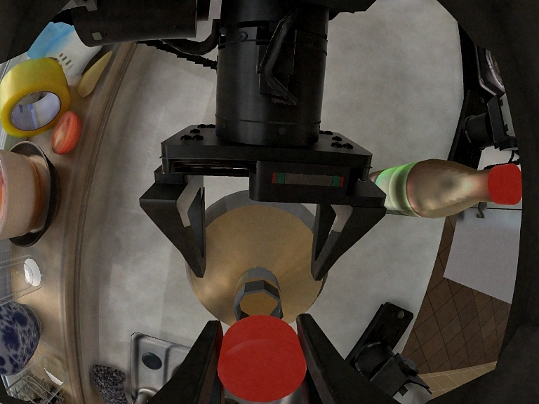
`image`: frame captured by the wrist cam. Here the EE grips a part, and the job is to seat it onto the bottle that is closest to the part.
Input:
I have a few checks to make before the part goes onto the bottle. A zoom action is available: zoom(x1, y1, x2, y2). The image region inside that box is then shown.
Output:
zoom(210, 250, 330, 370)
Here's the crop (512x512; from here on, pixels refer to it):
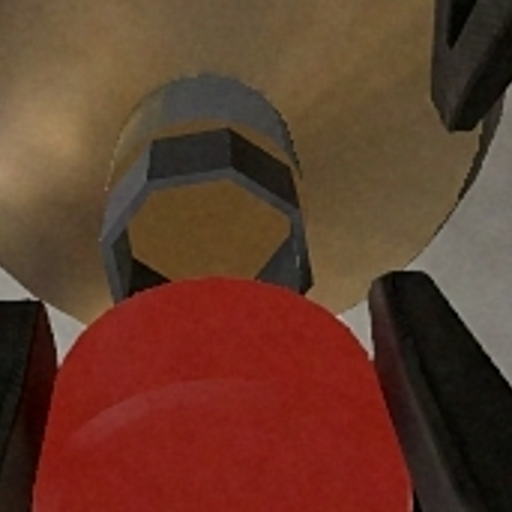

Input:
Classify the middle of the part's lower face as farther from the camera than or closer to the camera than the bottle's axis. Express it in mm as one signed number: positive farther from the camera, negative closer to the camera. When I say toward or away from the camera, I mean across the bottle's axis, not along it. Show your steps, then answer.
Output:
Leading end at (216, 407), bottle at (207, 265)
Gap along the axis ≈ 29.3 mm
Pushed straight on, it lands at (210, 283)
Its miss has a component of 17.9 px farther from the camera
Scale that way ≈ 7.14 px/mm
Offset = 17.9 / 7.14 = 2.5 mm
Final answer: 2.5

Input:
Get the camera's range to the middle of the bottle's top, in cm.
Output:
13.7 cm

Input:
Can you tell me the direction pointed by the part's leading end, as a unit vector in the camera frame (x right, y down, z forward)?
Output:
[-0.06, -0.01, 1.00]
